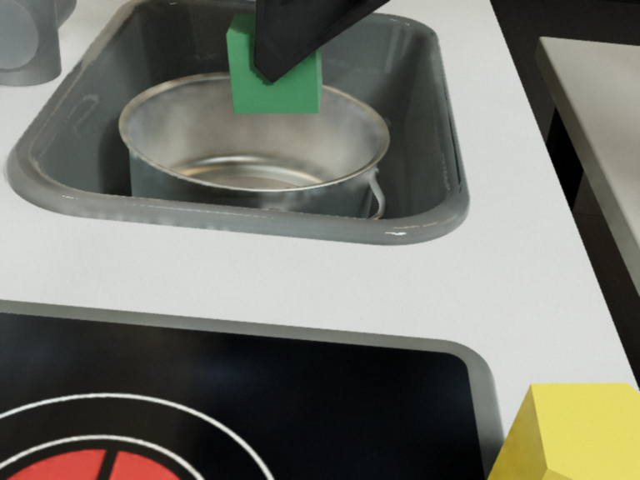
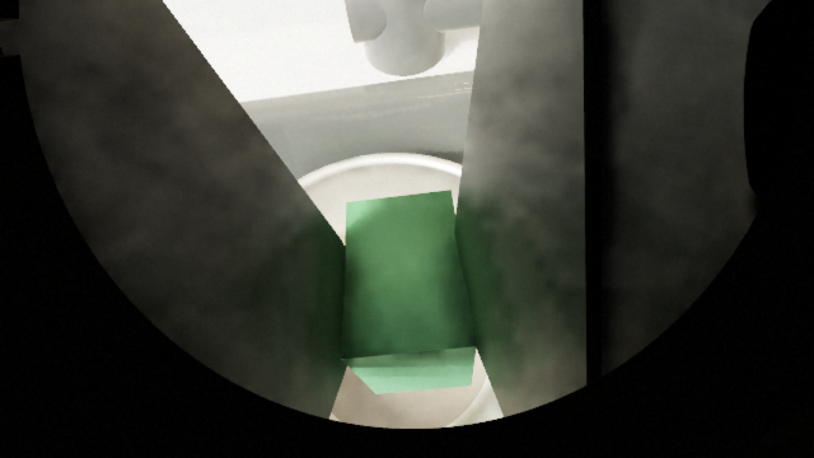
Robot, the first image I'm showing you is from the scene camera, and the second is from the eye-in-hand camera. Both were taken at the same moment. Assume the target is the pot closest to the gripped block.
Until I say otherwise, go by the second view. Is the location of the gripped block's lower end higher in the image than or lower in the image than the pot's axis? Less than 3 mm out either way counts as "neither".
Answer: Lower
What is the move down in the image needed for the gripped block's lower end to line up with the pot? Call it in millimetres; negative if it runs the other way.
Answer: -7.9
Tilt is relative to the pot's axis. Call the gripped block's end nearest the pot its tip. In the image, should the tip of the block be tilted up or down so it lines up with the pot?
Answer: up
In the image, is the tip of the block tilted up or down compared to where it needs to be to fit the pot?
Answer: down
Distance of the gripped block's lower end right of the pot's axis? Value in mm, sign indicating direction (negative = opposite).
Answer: 12.0
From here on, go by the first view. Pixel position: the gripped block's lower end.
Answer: (279, 101)
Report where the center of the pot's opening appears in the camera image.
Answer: (256, 123)
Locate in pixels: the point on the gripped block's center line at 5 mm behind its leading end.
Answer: (278, 91)
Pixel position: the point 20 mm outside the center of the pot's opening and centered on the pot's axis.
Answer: (258, 82)
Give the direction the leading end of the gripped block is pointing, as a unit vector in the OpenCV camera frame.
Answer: [0.04, 0.83, 0.55]
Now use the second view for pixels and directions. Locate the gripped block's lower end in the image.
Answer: (417, 322)
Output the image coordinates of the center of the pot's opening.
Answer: (381, 303)
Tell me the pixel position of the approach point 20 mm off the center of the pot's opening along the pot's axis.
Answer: (371, 283)
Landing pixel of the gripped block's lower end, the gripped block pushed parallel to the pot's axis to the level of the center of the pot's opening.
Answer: (418, 326)
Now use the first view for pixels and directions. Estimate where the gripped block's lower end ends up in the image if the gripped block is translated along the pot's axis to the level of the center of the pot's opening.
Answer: (278, 114)
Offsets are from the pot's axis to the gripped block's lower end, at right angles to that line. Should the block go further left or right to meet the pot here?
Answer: left
